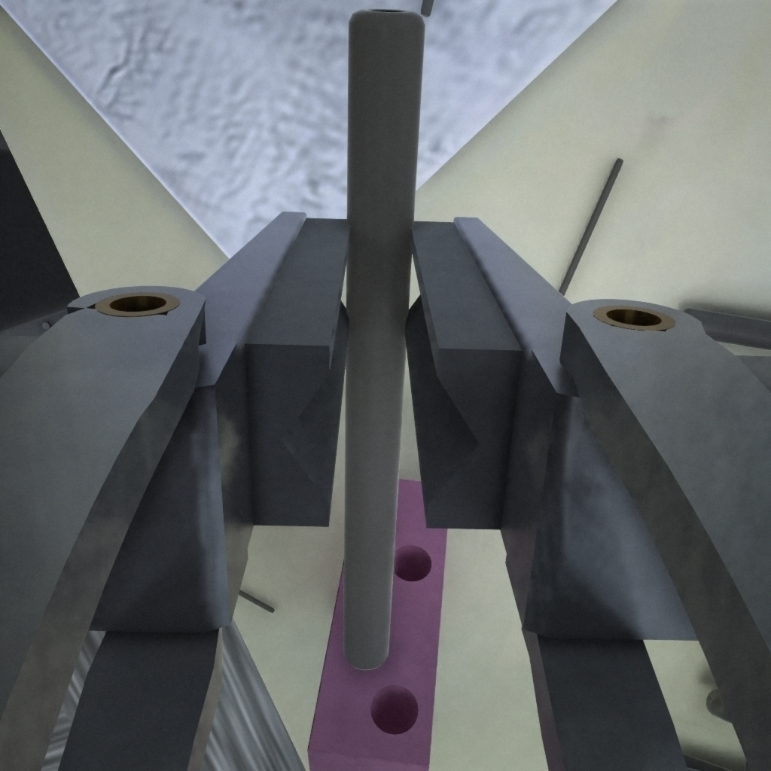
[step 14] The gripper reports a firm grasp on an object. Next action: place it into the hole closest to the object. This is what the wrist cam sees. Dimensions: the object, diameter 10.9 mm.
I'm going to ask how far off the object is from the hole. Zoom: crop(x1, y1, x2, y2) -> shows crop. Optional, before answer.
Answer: crop(210, 520, 450, 760)
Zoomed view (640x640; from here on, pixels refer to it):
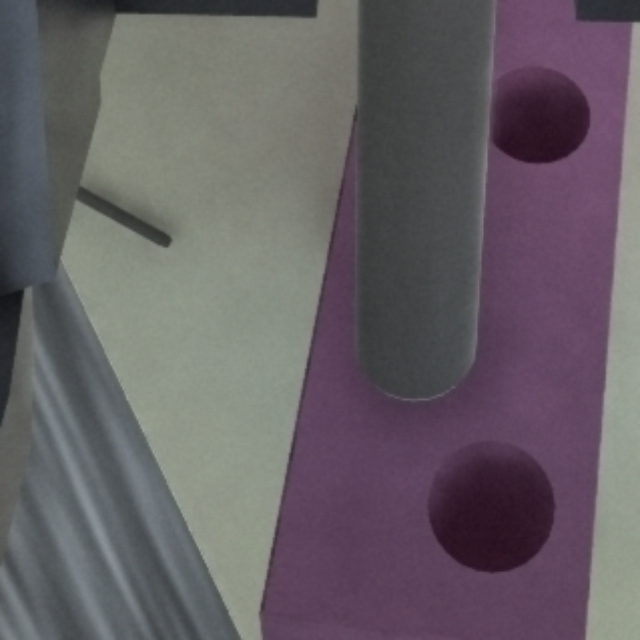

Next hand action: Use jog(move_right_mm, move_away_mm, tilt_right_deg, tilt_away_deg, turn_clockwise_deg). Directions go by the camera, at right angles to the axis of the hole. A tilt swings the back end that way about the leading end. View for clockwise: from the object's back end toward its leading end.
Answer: jog(8.3, -3.8, 1, -14, 0)
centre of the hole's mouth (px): (491, 505)
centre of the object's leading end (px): (415, 357)
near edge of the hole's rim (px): (486, 572)
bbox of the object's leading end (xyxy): [354, 308, 474, 409]
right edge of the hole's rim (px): (555, 511)
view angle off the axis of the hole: 20.1°
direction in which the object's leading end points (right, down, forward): [-0.04, 0.86, 0.52]
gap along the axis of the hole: 23.1 mm
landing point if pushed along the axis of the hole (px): (410, 457)
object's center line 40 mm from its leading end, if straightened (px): (424, 129)
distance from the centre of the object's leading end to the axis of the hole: 9.2 mm
